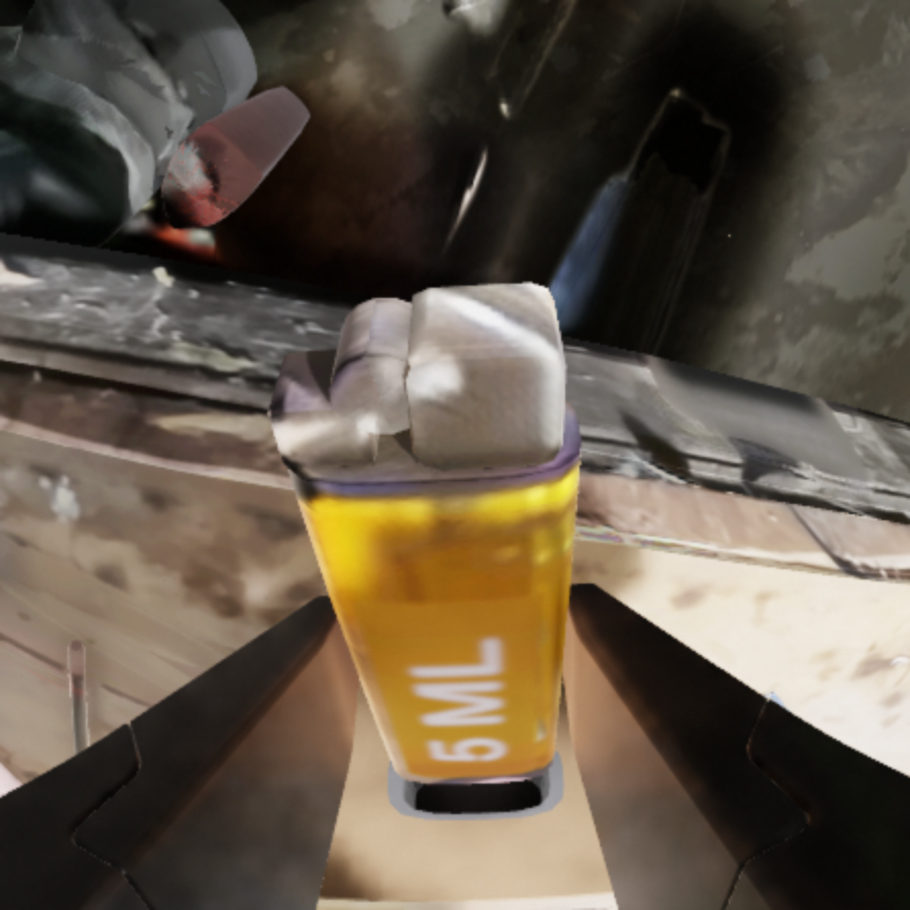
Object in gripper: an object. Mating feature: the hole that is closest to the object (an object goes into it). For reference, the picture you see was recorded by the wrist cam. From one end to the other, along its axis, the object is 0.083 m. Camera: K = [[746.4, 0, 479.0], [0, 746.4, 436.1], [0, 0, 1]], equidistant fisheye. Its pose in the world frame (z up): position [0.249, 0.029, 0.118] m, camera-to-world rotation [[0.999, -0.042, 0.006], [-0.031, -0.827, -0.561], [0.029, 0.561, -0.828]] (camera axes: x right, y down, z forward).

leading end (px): [473, 753]
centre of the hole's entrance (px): [475, 779]
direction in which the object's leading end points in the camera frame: [0.04, 0.73, 0.68]
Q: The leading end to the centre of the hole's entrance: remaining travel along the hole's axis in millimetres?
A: Hard to tell from nearly end-on: roughly 14 to 30 mm. A side view would settle it.
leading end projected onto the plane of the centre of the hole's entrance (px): [476, 780]
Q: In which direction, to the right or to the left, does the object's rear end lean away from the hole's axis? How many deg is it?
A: 1.3° left
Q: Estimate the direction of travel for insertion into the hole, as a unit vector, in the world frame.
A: [0.00, -0.96, -0.27]
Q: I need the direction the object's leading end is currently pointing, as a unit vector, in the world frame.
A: [0.02, -0.99, -0.16]
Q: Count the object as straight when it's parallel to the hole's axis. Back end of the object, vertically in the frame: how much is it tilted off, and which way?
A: 6.7°, up
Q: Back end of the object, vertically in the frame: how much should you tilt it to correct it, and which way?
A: 6.7°, down
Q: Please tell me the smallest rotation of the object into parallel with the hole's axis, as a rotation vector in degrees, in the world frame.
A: [7, 0, -1]
